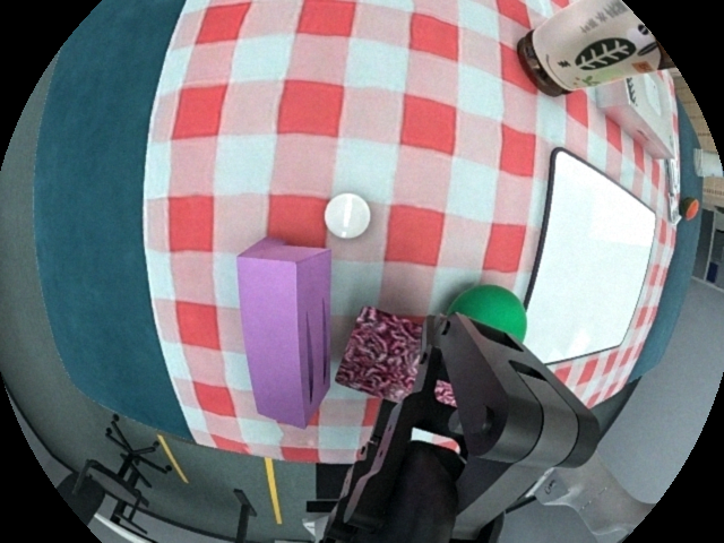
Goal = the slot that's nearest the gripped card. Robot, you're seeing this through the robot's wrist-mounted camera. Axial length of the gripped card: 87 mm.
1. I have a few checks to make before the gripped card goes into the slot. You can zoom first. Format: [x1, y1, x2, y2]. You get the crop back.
[290, 220, 490, 420]
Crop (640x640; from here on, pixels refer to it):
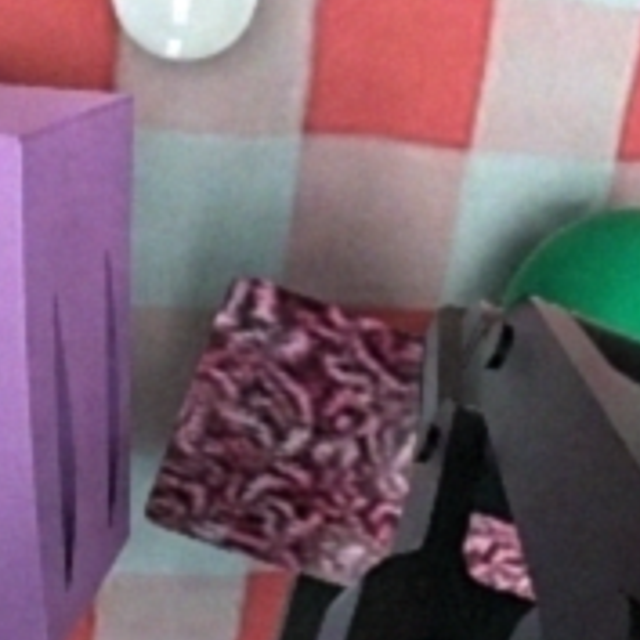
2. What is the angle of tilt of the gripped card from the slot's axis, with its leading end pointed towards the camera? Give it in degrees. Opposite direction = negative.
+14
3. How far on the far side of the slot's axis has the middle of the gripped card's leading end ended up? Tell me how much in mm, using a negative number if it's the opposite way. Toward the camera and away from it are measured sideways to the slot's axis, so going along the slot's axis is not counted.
+0.3
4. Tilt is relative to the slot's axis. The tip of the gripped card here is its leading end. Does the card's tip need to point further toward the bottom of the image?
Yes
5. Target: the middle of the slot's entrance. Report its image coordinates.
x=113, y=392
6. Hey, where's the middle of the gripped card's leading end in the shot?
x=184, y=402
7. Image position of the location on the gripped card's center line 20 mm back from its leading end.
x=290, y=440
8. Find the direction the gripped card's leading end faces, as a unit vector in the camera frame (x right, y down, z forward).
[-0.94, -0.35, 0.04]
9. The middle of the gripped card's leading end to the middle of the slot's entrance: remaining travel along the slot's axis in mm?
13.4 mm
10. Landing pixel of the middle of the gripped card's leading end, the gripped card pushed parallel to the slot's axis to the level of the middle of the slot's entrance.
x=114, y=389
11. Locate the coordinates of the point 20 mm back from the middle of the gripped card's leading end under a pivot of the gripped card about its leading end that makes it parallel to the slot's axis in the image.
x=295, y=420
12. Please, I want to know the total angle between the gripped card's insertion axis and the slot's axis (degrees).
18
